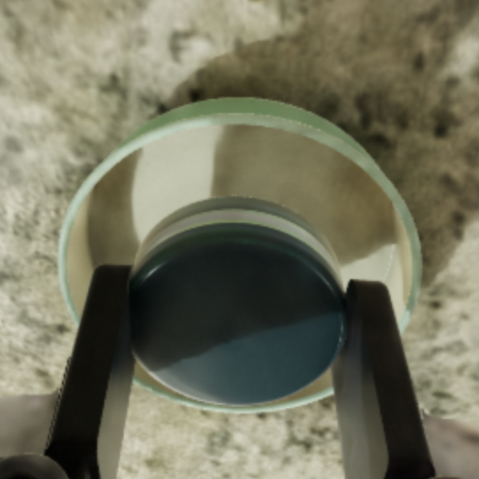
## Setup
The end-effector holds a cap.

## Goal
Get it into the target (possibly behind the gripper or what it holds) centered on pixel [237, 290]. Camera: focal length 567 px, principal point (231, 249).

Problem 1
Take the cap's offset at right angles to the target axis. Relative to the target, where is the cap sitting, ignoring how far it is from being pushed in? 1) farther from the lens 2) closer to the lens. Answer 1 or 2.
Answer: 2

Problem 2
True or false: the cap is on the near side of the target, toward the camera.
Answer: True

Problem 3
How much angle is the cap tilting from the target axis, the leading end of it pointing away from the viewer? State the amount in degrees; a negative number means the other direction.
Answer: -1

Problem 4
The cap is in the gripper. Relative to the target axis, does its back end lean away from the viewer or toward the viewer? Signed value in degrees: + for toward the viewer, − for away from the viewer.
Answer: -1
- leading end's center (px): (236, 285)
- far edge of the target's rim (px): (229, 409)
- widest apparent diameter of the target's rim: 347 px
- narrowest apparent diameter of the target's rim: 282 px
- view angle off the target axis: 37°
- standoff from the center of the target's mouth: 3 mm
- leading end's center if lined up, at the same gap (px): (236, 300)
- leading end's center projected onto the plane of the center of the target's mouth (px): (236, 276)
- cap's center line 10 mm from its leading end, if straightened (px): (234, 318)
